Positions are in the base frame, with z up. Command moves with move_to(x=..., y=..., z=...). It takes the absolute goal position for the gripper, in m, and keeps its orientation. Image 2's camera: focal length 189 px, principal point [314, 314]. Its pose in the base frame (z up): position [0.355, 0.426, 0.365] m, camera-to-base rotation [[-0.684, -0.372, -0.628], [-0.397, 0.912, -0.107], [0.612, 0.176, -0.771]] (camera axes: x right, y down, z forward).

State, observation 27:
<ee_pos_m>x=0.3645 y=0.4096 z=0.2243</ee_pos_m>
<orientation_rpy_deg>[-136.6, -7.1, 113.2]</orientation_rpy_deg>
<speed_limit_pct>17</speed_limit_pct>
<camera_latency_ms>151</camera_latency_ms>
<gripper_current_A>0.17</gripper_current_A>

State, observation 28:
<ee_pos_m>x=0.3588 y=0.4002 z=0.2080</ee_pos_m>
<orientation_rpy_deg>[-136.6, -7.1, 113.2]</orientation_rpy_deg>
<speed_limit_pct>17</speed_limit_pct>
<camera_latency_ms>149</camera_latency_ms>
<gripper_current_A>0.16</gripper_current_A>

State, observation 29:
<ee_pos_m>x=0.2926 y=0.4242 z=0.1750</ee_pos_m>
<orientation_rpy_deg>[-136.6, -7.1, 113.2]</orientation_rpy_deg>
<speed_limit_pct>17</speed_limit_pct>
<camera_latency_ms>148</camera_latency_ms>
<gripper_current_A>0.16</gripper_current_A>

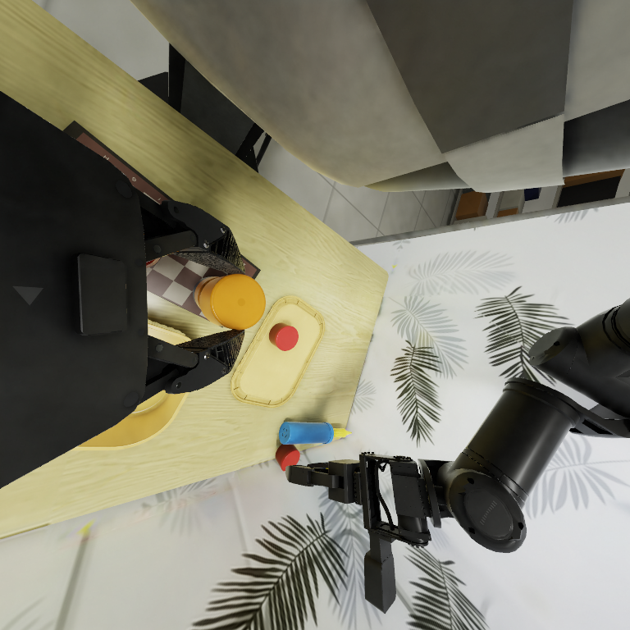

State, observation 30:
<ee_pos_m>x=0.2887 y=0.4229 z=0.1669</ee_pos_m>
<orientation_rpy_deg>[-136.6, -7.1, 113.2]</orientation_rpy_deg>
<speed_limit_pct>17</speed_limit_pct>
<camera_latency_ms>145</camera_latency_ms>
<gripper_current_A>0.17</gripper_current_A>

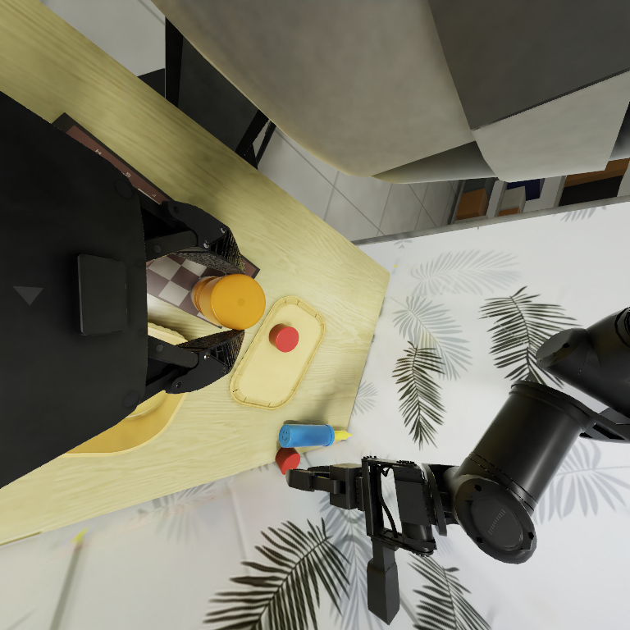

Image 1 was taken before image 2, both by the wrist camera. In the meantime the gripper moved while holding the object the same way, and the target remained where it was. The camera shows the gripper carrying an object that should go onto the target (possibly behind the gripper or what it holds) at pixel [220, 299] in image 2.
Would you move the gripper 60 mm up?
move_to(x=0.2887, y=0.4229, z=0.2269)
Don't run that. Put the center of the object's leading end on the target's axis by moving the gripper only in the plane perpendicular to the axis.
move_to(x=0.2886, y=0.4233, z=0.1669)
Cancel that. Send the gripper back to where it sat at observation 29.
move_to(x=0.2926, y=0.4242, z=0.1750)
